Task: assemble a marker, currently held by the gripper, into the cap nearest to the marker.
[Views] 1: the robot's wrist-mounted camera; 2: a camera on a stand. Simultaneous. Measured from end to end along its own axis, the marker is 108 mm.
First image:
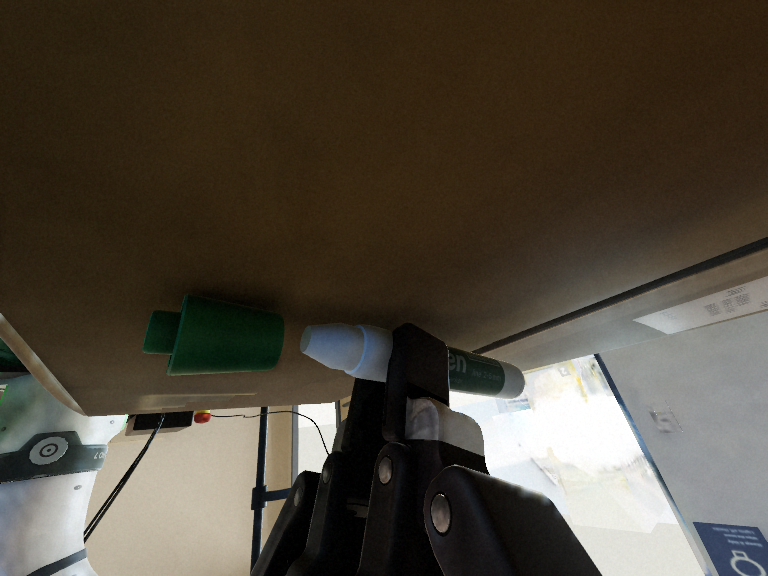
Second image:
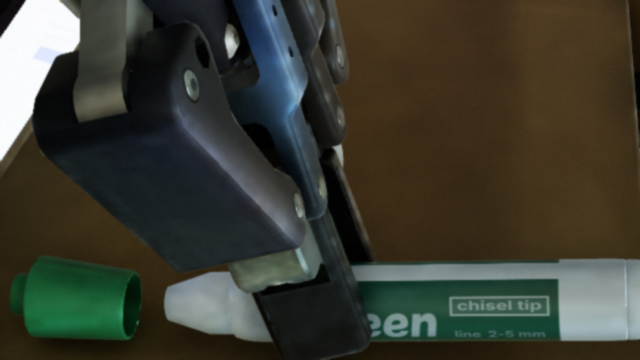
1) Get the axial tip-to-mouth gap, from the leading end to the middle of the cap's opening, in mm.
8.2
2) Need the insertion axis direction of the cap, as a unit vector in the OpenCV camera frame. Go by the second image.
[-0.98, -0.09, 0.15]
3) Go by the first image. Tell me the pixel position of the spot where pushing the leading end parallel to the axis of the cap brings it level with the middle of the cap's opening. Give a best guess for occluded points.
[277, 336]
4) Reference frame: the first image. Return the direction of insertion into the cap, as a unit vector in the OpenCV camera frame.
[-0.78, -0.20, -0.59]
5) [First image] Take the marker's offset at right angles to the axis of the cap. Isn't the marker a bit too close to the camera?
Yes
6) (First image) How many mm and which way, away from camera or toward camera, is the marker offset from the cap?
2.5 mm toward the camera.
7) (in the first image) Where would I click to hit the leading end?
[305, 338]
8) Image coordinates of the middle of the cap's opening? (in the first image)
[274, 341]
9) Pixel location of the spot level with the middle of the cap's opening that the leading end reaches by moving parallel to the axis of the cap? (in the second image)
[135, 299]
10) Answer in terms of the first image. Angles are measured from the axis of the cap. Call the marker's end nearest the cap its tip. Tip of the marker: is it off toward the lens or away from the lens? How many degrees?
Away from the lens, 3°
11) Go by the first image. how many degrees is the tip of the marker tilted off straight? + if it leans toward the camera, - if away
-3°
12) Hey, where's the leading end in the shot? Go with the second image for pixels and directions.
[169, 303]
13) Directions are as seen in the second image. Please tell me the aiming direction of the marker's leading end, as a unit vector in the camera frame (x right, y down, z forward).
[-0.98, 0.03, 0.20]
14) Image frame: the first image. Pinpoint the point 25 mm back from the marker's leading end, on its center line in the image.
[374, 353]
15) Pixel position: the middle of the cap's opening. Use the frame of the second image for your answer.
[131, 305]
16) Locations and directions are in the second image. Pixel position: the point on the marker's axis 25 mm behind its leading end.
[273, 302]
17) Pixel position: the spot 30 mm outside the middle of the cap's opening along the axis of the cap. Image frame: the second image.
[258, 318]
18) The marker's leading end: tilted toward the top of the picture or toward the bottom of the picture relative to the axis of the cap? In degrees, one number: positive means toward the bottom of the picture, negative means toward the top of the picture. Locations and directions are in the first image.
-6
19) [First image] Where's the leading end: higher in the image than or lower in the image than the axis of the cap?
higher
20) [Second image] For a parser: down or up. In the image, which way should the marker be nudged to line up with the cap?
down
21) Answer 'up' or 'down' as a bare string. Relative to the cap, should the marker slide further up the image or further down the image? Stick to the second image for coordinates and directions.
down
